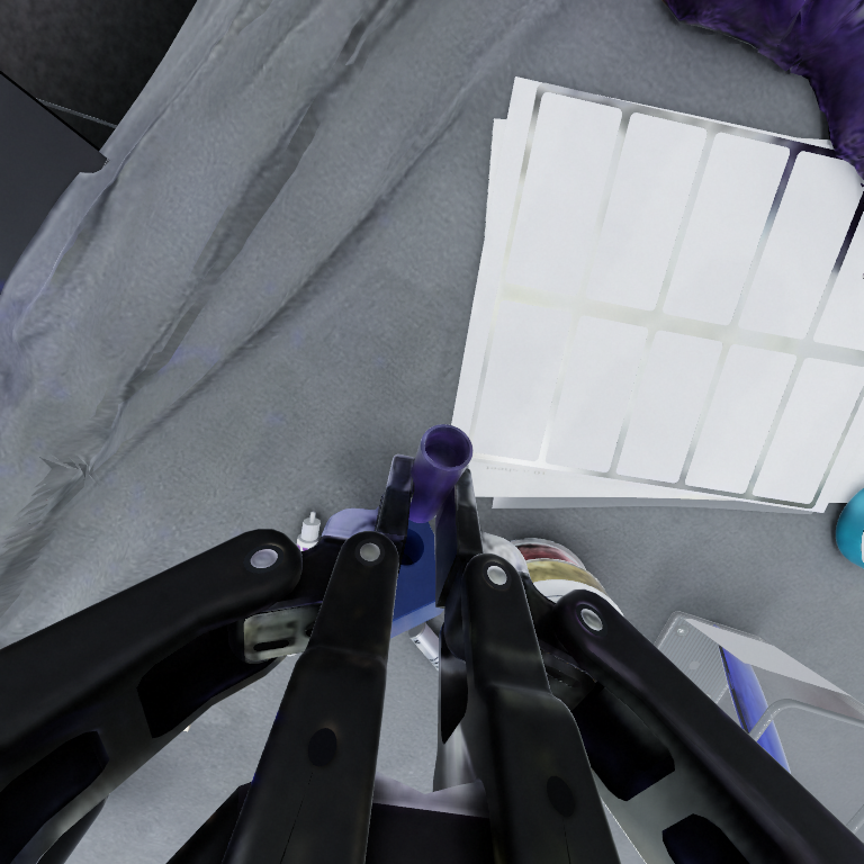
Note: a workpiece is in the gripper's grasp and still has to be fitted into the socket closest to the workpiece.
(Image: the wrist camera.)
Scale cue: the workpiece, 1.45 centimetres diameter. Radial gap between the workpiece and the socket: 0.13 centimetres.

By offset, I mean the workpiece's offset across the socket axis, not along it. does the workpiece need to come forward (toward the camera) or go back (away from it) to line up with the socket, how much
forward, 2.1 mm
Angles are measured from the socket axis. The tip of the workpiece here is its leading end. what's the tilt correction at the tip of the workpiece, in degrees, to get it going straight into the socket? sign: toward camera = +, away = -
+11°
